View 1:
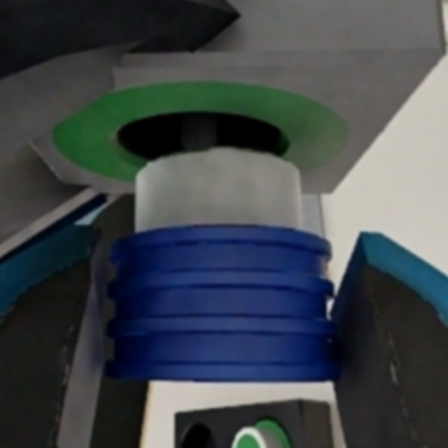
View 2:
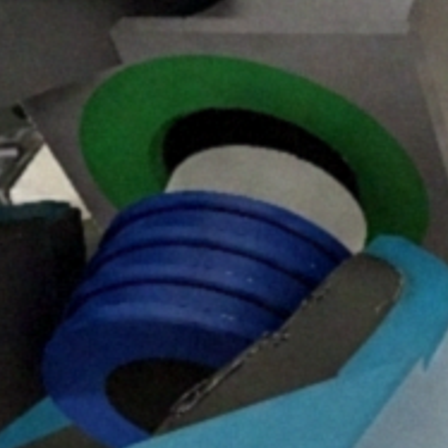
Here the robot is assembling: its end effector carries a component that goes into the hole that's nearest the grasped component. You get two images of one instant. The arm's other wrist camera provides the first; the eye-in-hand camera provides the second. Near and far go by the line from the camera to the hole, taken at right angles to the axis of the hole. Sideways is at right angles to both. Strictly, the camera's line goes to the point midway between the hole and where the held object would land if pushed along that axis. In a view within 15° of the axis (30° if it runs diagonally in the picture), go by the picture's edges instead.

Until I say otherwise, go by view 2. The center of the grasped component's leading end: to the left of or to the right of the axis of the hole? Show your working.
Leading end at (270, 210), hole at (257, 183)
Gap along the axis ≈ 5.8 mm
Pushed straight in, it lands at (280, 185)
Its miss has a component of 22.3 px to the right
Scale that way ≈ 6.22 px/mm
Offset = 22.3 / 6.22 = 3.6 mm
So: right

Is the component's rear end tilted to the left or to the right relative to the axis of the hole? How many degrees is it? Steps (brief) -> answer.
Leading end at (270, 210)
30 mm back along its center line: (211, 355)
If it were straight, that would be at (210, 357)
The difference has a component of 0.2 px to the left
At about 7.04 px/mm, that's 0.2 / 7.04 = 0.0 mm
Its rear end leans asin(0.0 / 30) = 0° that way
So: 0°
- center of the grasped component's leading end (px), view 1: (216, 174)
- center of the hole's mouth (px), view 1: (196, 147)
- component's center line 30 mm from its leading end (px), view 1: (219, 327)
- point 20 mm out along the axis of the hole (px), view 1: (196, 244)
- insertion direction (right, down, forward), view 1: [0.02, -0.97, 0.23]
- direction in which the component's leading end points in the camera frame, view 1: [0.01, -0.97, 0.25]
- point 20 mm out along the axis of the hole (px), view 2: (218, 274)
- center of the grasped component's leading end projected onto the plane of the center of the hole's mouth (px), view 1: (216, 147)
